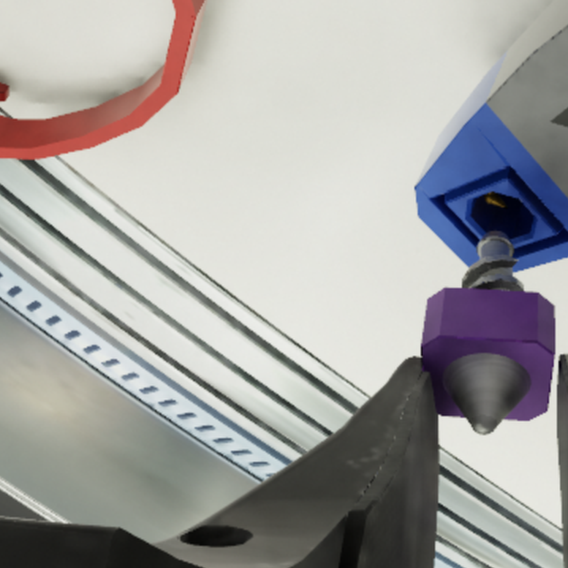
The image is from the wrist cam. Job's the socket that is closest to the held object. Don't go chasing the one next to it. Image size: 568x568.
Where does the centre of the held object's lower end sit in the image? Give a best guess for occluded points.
(495, 240)
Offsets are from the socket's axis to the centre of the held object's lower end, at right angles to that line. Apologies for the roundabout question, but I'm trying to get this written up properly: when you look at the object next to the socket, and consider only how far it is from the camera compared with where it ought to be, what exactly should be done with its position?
Move it closer to the camera
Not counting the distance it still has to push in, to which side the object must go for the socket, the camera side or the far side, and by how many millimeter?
To the camera side, 3.9 mm.
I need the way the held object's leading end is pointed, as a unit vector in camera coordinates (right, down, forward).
[0.06, -0.68, 0.73]
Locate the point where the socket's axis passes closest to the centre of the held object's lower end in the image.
(498, 226)
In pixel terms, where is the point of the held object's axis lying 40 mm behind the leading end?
(484, 410)
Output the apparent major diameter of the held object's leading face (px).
33 px
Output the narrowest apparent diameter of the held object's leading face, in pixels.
24 px
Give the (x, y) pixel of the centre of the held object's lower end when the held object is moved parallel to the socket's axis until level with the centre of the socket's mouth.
(498, 232)
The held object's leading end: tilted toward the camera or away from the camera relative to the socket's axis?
Away
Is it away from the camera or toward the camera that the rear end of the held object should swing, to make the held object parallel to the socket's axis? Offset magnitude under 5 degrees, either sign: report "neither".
Away
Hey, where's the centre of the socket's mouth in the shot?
(500, 218)
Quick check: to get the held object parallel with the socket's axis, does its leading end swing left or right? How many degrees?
Right, 11 degrees
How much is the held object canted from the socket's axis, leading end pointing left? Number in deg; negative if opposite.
11
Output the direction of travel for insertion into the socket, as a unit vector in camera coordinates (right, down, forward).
[0.27, -0.73, 0.62]
